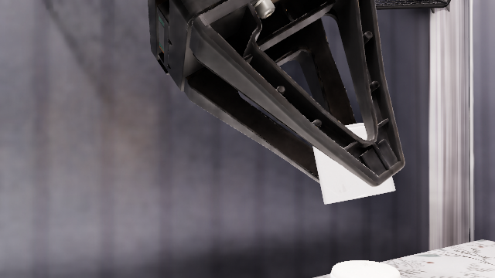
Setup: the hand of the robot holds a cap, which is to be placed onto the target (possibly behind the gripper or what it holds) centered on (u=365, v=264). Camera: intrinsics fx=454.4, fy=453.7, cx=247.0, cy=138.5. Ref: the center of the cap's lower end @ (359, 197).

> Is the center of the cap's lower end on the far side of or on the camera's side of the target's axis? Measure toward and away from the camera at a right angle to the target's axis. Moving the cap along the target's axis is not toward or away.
Far side

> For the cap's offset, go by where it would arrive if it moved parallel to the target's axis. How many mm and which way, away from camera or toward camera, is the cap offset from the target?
11 mm away from the camera.

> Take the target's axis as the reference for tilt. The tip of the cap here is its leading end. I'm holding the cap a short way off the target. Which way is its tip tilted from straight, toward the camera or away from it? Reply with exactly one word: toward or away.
toward

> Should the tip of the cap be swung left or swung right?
It should be swung left.

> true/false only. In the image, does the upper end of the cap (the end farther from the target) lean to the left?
true

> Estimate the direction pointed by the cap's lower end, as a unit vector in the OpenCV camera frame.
[0.18, 0.97, -0.18]

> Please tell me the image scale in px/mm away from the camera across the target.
0.8

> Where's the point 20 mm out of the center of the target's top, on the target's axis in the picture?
(364, 205)

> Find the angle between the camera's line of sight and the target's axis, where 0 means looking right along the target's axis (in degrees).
75 degrees

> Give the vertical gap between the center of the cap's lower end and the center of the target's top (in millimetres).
21 mm

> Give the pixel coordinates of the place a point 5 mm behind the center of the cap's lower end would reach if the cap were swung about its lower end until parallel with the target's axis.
(359, 183)

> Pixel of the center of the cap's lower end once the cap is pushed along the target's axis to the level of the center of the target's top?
(359, 255)
